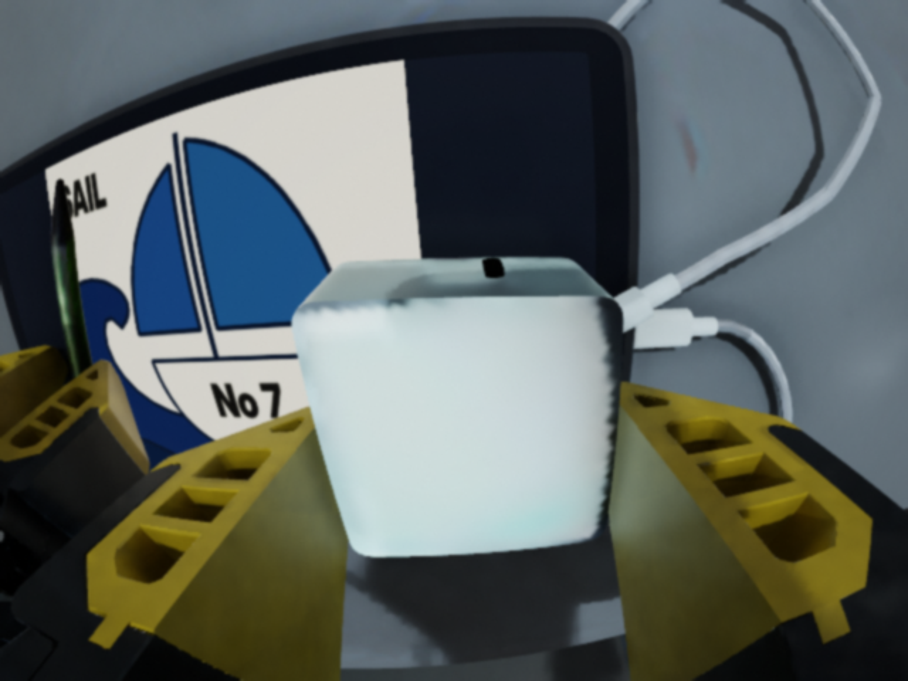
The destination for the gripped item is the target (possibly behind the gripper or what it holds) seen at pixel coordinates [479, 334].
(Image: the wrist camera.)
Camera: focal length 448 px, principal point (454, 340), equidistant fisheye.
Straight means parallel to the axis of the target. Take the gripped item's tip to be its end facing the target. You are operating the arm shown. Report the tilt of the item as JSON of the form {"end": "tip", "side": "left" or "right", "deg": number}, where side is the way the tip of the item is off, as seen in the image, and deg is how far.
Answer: {"end": "tip", "side": "left", "deg": 3}

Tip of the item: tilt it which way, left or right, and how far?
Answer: 3° to the right

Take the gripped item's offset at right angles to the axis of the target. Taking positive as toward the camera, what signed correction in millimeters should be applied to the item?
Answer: +0.6 mm

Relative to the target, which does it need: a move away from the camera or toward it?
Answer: toward

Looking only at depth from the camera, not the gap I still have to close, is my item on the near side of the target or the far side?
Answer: It's on the far side.

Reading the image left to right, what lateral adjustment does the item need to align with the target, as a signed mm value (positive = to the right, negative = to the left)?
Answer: +2.7 mm

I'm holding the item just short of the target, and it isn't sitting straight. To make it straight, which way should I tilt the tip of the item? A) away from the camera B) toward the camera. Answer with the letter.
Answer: A

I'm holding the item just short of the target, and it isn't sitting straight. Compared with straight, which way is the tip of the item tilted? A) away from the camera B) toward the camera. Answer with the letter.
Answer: B

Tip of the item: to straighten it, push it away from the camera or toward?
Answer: Away
